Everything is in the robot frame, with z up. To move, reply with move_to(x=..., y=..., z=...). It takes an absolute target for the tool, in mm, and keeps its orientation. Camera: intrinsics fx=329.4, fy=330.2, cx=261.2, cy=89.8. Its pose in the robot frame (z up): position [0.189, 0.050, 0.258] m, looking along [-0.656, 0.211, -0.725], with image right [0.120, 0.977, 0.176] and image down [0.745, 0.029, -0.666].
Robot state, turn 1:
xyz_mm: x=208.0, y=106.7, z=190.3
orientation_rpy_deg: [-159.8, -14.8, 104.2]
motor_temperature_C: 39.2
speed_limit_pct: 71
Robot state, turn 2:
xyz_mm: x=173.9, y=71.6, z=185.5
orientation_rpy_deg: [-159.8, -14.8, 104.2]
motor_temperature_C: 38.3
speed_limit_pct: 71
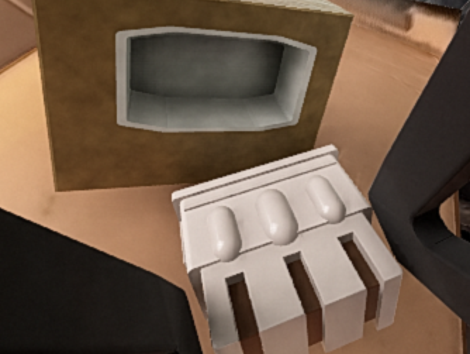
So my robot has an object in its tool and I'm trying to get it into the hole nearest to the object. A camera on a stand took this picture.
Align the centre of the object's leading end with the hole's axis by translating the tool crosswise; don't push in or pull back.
move_to(x=165.5, y=61.0, z=211.5)
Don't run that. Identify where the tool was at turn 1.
x=208.0, y=106.7, z=190.3
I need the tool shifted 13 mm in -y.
move_to(x=173.9, y=58.6, z=185.5)
